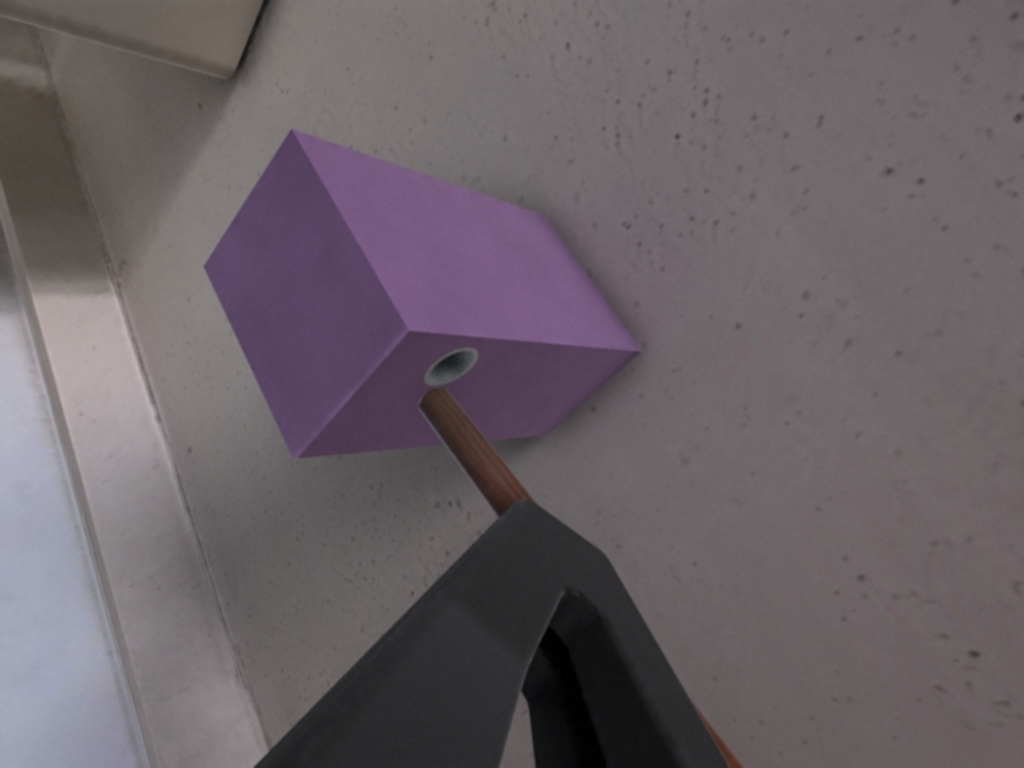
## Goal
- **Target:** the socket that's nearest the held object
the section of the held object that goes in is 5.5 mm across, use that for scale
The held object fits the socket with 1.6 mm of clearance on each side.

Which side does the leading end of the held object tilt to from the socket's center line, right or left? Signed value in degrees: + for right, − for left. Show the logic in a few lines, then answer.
Leading end at (430, 395)
10 mm back along its center line: (471, 450)
If it were straight, that would be at (463, 454)
The difference has a component of 8.7 px right
At about 7.41 px/mm, that's 8.7 / 7.41 = 1.2 mm
Its tail end leans asin(1.2 / 10) = 7° that way, so its leading end points left
Final answer: -7
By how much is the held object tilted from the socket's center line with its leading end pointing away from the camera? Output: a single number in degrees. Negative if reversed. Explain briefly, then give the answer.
Leading end at (430, 395)
10 mm back along its center line: (471, 450)
If it were straight, that would be at (463, 454)
The difference has a component of 0.9 px farther from the camera
At about 2.38 px/mm, that's 0.9 / 2.38 = 0.4 mm
Its tail end leans asin(0.4 / 10) = 2° that way, so its leading end points closer to the camera
Final answer: -2
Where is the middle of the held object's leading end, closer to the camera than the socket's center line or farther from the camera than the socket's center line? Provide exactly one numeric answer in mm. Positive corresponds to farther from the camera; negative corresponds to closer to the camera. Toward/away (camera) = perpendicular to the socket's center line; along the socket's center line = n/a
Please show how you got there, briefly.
Leading end at (430, 395), socket at (451, 367)
Gap along the axis ≈ 10.7 mm
Pushed straight in, it lands at (396, 337)
Its miss has a component of 53.2 px closer to the camera
Scale that way ≈ 2.9 px/mm
Offset = 53.2 / 2.9 = 18.3 mm
Final answer: -18.3
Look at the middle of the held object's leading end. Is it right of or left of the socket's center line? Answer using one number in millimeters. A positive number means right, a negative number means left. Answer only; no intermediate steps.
-5.0
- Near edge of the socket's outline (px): (446, 357)
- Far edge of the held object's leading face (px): (433, 400)
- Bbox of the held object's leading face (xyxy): [415, 383, 444, 406]
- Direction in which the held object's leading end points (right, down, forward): [-0.60, -0.74, 0.32]
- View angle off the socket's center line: 65°
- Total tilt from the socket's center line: 7°
